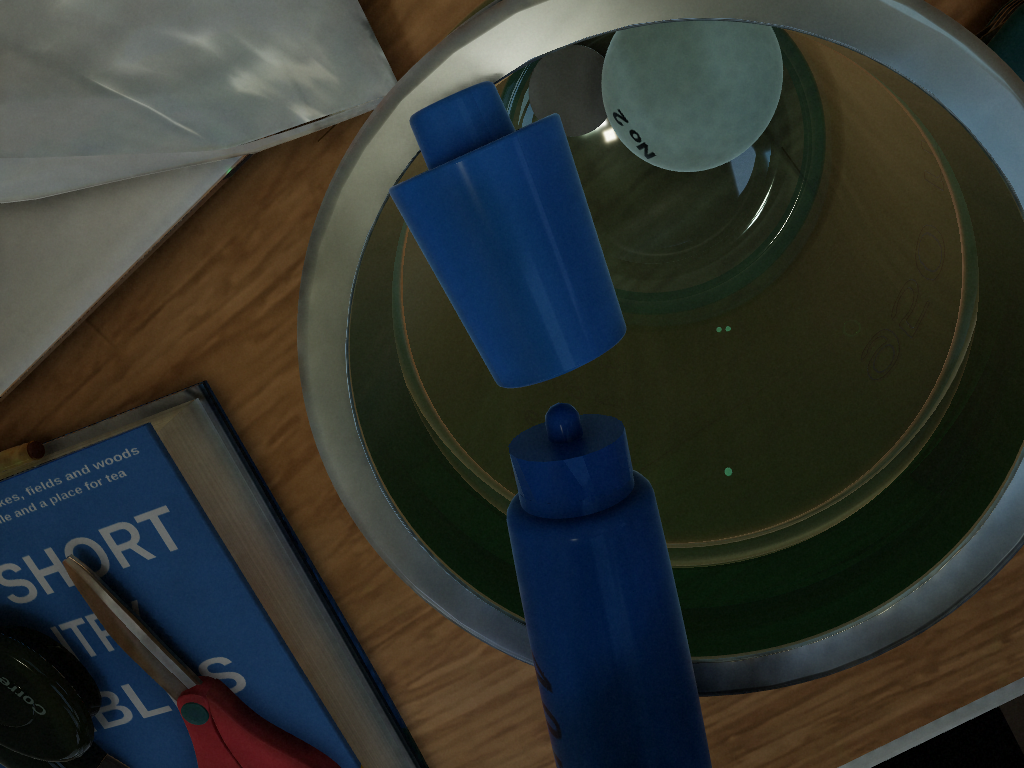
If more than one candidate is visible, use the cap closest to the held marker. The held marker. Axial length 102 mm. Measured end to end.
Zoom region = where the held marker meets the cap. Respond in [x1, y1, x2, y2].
[310, 210, 860, 760]
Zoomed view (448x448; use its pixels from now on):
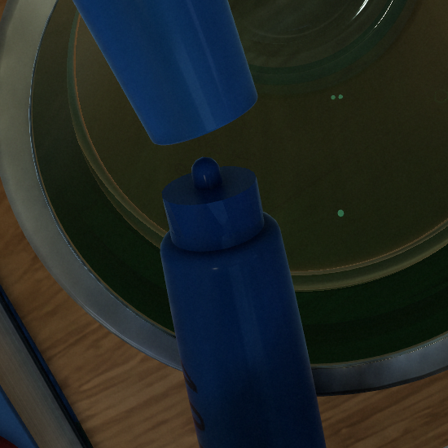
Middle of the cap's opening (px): [204, 119]
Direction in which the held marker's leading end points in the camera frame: [-0.21, -0.93, -0.29]
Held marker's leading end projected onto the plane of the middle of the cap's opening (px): [188, 125]
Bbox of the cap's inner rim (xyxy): [158, 95, 252, 143]
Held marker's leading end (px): [202, 157]
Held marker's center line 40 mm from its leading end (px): [257, 418]
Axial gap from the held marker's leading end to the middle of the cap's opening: 4.6 mm
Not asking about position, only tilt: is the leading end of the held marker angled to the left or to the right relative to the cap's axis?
Right
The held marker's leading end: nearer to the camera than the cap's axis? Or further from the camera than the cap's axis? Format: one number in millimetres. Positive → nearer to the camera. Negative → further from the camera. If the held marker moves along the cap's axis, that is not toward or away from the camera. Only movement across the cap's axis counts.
-0.3
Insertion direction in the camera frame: [-0.40, -0.88, -0.25]
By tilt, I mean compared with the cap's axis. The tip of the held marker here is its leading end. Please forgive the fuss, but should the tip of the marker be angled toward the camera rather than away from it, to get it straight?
No
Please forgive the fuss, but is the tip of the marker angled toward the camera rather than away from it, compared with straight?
Yes
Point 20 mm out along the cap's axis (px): [263, 254]
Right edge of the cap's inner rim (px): [252, 98]
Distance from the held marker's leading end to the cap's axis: 2.2 mm
